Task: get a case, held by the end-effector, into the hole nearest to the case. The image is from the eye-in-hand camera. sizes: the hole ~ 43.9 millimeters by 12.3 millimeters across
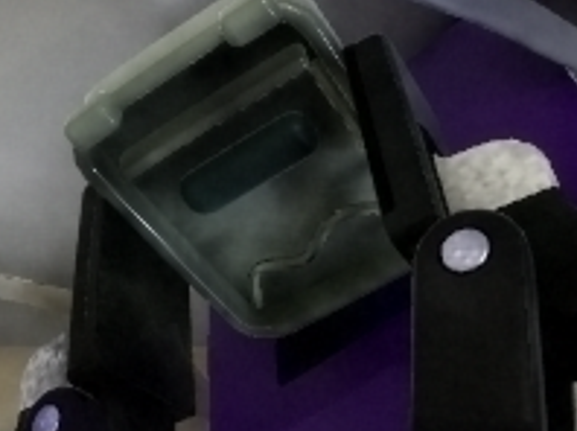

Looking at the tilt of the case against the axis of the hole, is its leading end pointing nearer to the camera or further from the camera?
further
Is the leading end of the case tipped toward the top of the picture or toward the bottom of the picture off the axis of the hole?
down
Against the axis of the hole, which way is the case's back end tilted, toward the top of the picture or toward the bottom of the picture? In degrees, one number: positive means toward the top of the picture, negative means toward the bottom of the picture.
13
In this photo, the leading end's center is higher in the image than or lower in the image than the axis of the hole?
higher
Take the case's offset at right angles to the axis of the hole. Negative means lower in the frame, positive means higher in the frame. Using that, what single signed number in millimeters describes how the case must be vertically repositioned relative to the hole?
-3 mm
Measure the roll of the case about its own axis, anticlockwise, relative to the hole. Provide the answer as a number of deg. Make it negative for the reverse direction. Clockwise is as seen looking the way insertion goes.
6
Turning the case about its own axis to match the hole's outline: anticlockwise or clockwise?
clockwise
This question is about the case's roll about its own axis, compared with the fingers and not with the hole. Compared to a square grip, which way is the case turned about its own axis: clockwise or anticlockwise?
anticlockwise
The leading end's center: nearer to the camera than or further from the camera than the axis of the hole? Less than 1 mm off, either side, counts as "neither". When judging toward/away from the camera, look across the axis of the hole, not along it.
further
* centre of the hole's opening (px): (359, 309)
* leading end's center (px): (353, 282)
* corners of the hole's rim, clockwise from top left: (274, 339), (447, 222), (463, 271), (278, 389)
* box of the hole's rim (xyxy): [274, 222, 463, 389]
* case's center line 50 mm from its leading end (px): (191, 75)
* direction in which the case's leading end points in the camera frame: [0.48, 0.63, 0.61]
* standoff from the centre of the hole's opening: 3 mm
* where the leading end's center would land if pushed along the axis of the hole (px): (364, 290)
